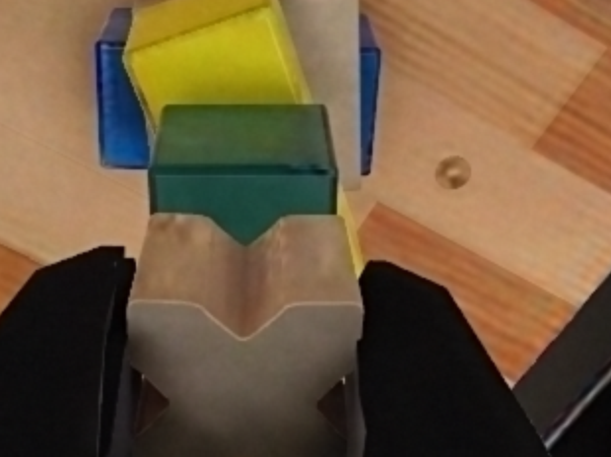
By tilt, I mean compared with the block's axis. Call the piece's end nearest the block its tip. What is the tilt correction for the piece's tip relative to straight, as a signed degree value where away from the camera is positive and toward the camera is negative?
-4°
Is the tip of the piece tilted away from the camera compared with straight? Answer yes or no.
yes
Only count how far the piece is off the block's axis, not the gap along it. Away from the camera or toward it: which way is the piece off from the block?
toward
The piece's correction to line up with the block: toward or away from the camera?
Away
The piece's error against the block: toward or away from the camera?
Toward
